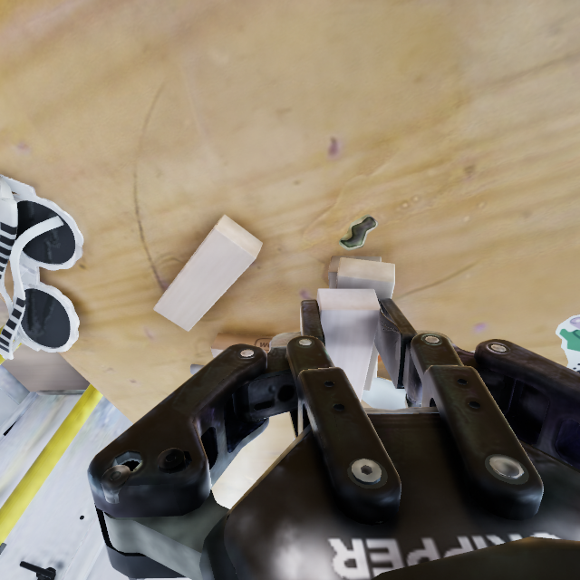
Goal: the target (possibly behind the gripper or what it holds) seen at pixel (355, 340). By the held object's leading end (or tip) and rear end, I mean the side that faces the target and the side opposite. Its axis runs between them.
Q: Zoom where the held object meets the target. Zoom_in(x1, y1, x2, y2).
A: zoom_in(250, 230, 450, 430)
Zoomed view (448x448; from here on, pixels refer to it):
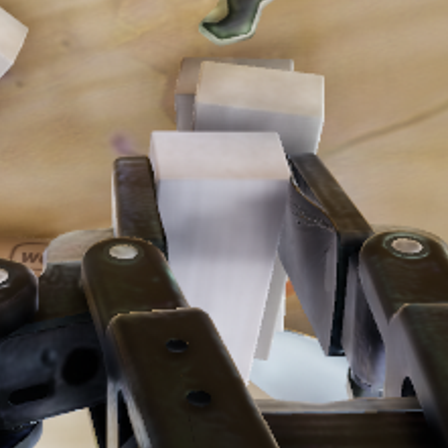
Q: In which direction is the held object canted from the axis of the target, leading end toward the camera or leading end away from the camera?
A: Away
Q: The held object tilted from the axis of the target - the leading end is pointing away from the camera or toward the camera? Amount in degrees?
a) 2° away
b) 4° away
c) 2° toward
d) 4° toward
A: a
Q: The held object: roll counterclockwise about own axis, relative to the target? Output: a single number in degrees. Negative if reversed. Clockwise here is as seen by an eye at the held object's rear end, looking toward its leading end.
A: -1
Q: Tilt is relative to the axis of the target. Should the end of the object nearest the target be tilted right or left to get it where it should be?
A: right
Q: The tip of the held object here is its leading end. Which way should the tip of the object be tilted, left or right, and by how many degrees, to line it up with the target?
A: Right, 13 degrees
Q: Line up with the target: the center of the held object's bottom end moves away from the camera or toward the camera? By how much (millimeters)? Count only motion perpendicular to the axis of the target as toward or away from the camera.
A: Toward, 3.6 mm
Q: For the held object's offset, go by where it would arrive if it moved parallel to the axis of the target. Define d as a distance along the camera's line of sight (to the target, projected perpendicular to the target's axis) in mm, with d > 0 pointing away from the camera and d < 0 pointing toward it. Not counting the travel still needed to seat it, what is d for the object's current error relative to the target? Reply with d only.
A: 3.6
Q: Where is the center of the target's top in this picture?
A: (235, 247)
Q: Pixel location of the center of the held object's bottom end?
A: (194, 268)
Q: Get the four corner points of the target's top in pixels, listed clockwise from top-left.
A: (192, 99), (326, 117), (269, 363), (166, 346)
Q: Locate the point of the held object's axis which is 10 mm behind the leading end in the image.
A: (200, 304)
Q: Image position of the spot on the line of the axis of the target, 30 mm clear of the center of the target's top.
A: (224, 361)
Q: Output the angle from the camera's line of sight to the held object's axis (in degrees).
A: 47°
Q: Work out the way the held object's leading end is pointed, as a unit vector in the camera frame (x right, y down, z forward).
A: [-0.03, -0.61, 0.79]
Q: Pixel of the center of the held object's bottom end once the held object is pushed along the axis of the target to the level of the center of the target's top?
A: (196, 253)
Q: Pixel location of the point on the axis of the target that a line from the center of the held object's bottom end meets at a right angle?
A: (234, 262)
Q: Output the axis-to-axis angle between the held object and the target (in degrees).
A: 13°
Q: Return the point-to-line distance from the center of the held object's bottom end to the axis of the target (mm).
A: 9.0 mm
